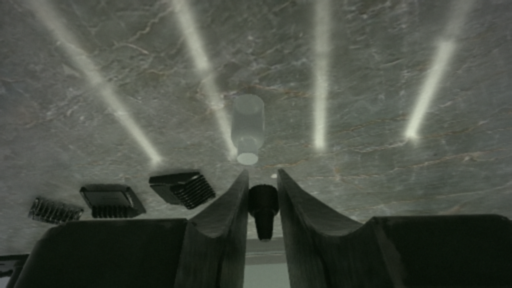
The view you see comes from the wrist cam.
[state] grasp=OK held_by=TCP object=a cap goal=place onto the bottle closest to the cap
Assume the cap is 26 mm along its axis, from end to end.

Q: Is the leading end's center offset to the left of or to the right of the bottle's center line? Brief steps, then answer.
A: Leading end at [262, 191], bottle at [247, 159]
Gap along the axis ≈ 18.9 mm
Pushed straight on, it lands at [262, 161]
Its miss has a component of 14.5 px to the right
Scale that way ≈ 1.8 px/mm
Offset = 14.5 / 1.8 = 8.1 mm
Answer: Right
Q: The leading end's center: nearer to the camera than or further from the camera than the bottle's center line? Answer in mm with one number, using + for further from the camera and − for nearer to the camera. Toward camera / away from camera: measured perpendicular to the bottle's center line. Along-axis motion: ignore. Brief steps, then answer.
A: Leading end at [262, 191], bottle at [247, 159]
Gap along the axis ≈ 18.9 mm
Pushed straight on, it lands at [262, 161]
Its miss has a component of 2.8 px further from the camera
Scale that way ≈ 1.04 px/mm
Offset = 2.8 / 1.04 = 2.7 mm
Answer: +2.7
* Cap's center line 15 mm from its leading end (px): [264, 219]
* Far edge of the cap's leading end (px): [262, 198]
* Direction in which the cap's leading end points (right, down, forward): [-0.03, -0.77, 0.64]
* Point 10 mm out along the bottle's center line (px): [247, 174]
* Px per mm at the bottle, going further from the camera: 1.1
